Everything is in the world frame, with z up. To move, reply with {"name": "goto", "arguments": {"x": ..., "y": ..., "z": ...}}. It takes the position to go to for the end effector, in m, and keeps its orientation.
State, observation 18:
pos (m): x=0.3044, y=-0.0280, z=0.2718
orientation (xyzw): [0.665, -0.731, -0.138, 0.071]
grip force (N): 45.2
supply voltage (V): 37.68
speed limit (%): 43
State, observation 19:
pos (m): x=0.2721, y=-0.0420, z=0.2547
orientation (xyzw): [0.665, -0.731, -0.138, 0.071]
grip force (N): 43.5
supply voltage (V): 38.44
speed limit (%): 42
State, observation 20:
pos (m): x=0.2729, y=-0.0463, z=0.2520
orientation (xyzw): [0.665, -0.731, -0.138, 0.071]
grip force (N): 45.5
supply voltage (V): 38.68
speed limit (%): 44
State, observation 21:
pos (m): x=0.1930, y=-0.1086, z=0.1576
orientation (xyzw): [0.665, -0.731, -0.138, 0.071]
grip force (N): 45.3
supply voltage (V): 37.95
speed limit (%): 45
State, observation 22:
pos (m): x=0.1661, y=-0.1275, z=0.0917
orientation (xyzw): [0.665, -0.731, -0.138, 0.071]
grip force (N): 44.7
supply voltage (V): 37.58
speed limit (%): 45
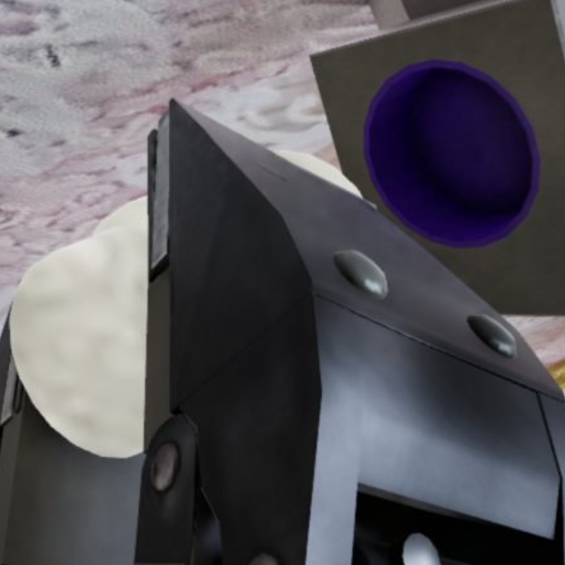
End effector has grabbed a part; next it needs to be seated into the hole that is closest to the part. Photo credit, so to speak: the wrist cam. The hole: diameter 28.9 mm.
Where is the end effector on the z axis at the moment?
0.0917
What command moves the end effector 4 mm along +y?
{"name": "goto", "arguments": {"x": 0.1661, "y": -0.1235, "z": 0.0917}}
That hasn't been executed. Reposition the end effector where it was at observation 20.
{"name": "goto", "arguments": {"x": 0.2729, "y": -0.0463, "z": 0.2520}}
